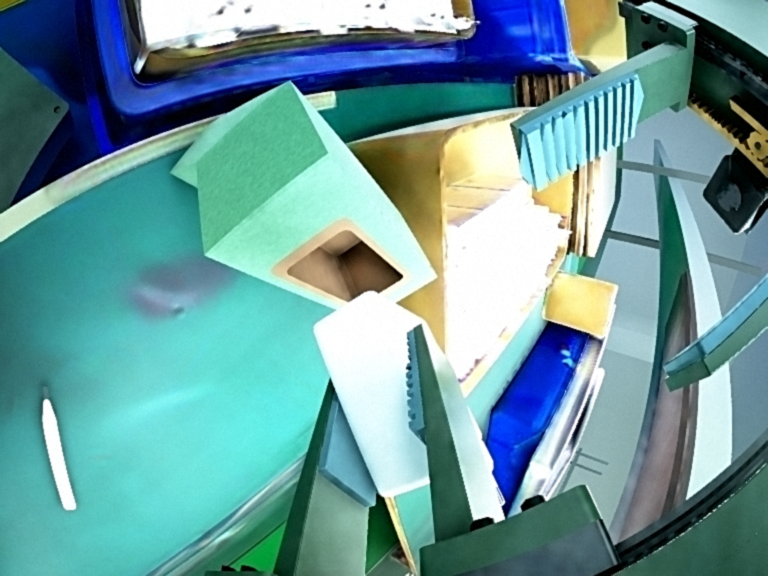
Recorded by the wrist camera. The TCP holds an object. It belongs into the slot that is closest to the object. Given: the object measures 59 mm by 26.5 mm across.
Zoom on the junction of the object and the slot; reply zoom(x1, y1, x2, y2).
zoom(160, 110, 470, 420)
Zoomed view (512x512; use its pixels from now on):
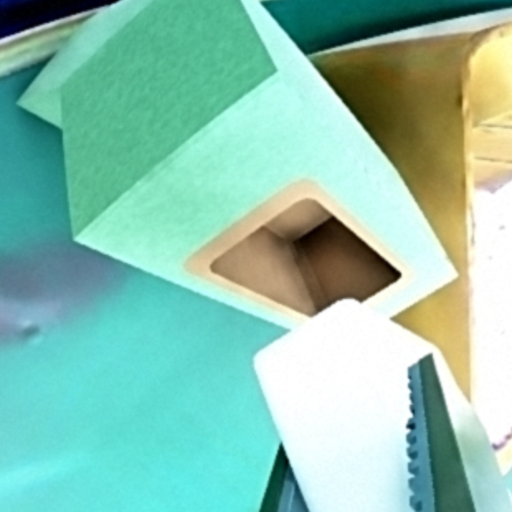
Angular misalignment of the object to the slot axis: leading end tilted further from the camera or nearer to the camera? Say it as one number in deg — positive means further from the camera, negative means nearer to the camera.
1
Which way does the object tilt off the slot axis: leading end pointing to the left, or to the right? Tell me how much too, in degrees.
0 deg
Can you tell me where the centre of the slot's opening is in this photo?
[318, 272]
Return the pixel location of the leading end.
[355, 348]
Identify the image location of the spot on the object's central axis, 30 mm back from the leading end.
[406, 458]
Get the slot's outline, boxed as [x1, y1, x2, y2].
[202, 193, 405, 325]
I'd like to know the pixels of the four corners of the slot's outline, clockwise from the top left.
[202, 268], [308, 193], [405, 276], [326, 325]
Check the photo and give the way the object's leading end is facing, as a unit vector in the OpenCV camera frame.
[-0.39, -0.82, 0.42]
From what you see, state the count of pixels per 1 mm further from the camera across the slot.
1.8
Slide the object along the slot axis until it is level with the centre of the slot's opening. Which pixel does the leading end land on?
[318, 266]
